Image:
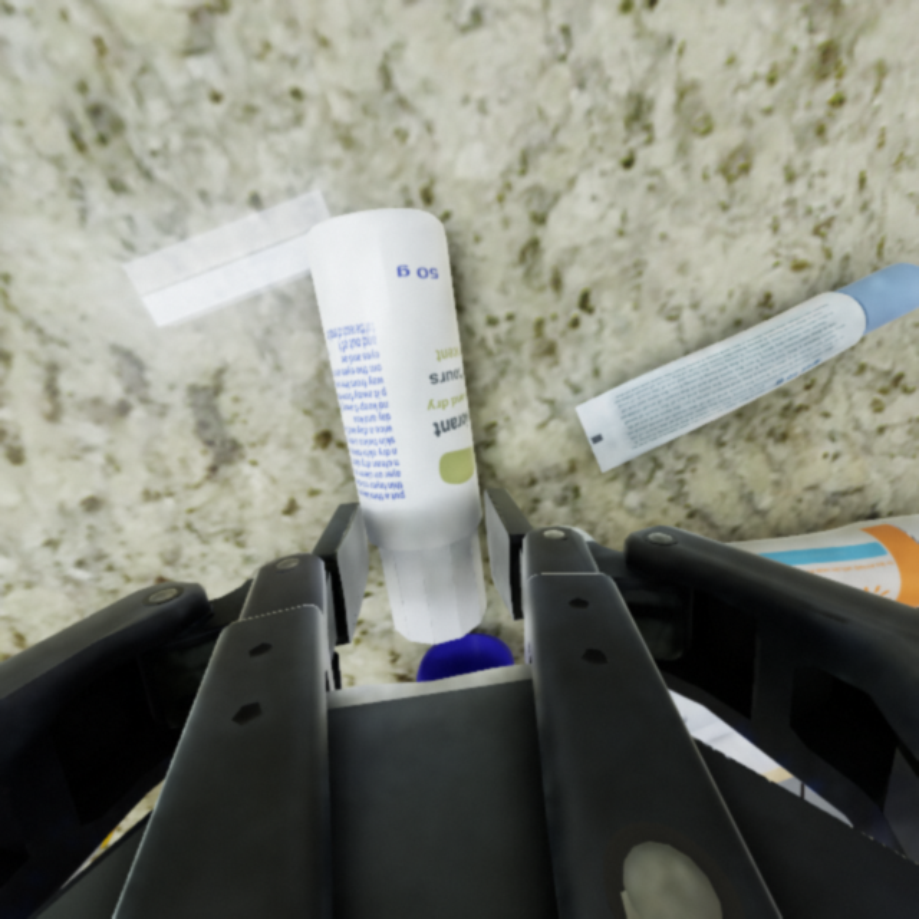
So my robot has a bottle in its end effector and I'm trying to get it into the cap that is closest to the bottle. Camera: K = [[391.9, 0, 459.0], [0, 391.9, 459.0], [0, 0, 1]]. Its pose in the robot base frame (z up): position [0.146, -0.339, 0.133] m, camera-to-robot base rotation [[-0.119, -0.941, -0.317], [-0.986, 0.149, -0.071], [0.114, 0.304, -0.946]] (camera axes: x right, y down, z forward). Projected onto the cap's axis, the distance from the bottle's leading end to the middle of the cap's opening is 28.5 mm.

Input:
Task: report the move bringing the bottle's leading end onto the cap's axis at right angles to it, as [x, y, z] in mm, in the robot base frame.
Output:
[0.1, -5.1, -0.8]

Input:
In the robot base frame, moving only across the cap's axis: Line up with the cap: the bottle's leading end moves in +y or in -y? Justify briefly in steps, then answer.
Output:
Move right ≈ 5.1 mm, along [0.02, -1.00, -0.04]
Move away from the camera ≈ 0.6 mm, along [-0.01, 0.04, -1.00]
y: 5.1 × -1.0 + 0.6 × 0.04 = -5.1 mm
So: -y

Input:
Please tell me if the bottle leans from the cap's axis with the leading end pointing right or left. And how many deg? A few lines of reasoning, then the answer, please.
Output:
Leading end at (440, 609)
50 mm back along its center line: (417, 473)
If it were straight, that would be at (414, 475)
The difference has a component of 3.1 px right
At about 3.26 px/mm, that's 3.1 / 3.26 = 1.0 mm
Its tail end leans asin(1.0 / 50) = 1° that way, so its leading end points left
So: Left, 1°

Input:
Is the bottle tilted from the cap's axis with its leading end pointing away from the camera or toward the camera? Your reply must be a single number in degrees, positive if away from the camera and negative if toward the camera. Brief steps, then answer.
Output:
If it were straight, the bottle would be seen about 52° from end-on
It's seen about 53° from end-on
Its tail end leans 53 - 52 = 1° away from the camera, so its leading end points toward the camera
So: -1

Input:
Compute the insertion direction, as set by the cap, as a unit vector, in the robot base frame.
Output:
[-1.00, -0.02, 0.01]

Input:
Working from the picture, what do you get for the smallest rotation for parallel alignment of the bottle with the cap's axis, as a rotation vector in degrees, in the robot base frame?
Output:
[0, -1, 1]
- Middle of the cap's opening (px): (465, 668)
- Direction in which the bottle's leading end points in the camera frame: [0.13, 0.95, 0.28]
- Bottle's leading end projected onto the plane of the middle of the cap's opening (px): (452, 673)
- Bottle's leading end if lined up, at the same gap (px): (454, 605)
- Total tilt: 2°
